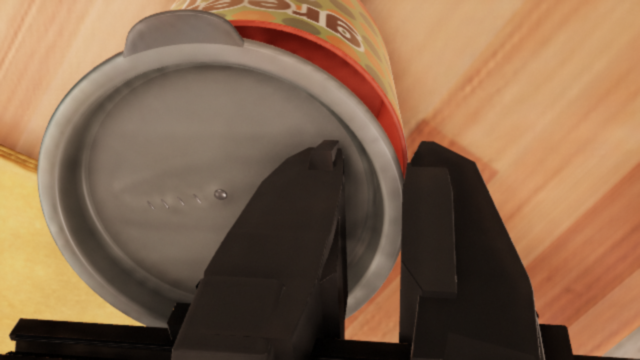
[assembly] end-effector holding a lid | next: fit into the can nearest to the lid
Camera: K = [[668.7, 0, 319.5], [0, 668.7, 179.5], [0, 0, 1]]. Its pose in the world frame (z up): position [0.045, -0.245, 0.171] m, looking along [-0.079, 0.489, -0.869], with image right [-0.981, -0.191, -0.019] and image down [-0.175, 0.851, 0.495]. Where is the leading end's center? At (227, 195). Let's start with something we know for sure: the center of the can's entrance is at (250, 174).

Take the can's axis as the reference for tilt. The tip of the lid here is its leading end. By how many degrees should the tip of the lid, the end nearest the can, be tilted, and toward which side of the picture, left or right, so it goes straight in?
2° to the left
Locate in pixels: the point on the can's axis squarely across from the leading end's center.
(244, 202)
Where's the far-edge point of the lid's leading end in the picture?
(202, 302)
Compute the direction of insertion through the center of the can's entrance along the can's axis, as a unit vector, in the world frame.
[0.00, 0.00, -1.00]
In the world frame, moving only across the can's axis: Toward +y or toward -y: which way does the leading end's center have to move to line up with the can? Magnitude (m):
+y, 0.001 m
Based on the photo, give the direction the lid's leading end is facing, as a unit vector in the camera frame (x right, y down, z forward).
[0.06, -0.52, 0.85]
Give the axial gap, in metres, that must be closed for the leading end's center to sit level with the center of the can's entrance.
0.010 m
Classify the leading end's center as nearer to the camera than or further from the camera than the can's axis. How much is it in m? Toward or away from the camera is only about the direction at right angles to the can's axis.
Nearer, 0.001 m
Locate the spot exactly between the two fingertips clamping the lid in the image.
(378, 198)
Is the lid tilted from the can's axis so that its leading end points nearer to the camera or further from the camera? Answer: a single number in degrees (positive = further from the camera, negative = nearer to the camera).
-2
